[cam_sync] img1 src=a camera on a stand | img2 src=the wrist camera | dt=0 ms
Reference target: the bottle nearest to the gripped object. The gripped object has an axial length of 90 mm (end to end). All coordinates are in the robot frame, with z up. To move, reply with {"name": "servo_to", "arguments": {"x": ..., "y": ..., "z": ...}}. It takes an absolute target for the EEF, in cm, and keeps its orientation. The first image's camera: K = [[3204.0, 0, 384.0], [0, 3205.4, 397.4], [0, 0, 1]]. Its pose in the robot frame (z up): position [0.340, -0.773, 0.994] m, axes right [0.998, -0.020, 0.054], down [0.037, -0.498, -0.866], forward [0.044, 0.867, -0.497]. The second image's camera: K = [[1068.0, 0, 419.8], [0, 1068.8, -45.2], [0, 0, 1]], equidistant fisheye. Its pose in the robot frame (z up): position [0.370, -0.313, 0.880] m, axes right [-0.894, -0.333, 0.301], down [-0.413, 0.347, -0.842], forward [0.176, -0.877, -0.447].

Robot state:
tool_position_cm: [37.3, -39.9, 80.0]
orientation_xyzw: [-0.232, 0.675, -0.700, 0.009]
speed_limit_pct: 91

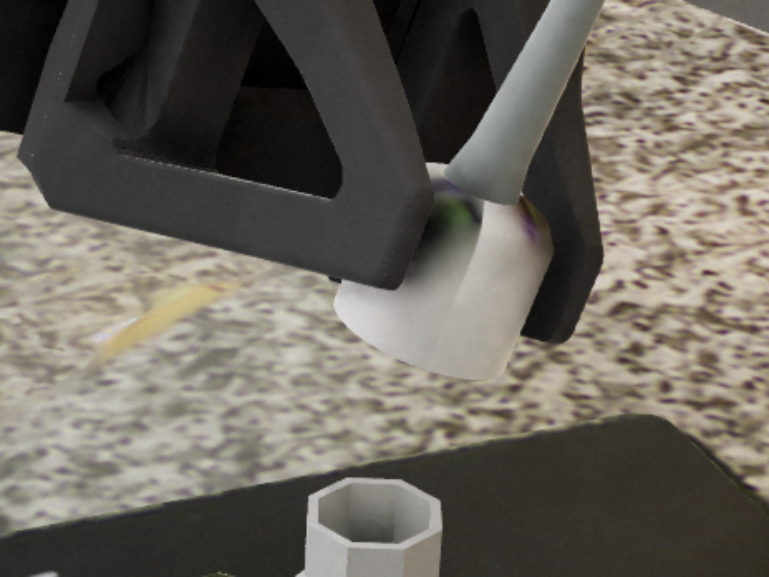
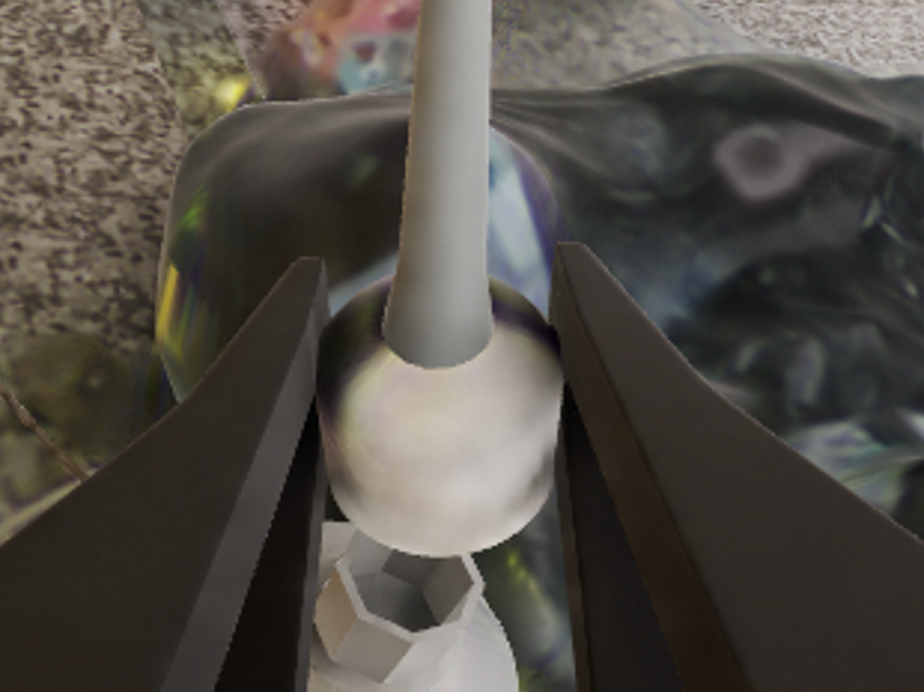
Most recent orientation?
[-0.232, 0.675, -0.700, 0.009]

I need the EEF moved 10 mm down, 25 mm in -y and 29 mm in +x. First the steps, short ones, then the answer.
Now at [37.3, -39.9, 80.0]
Move by [2.9, -2.5, -1.0]
x: 37.3 + 2.9 = 40.2
y: -39.9 - 2.5 = -42.4
z: 80.0 - 1.0 = 79.0
So: {"name": "servo_to", "arguments": {"x": 40.2, "y": -42.4, "z": 79.0}}
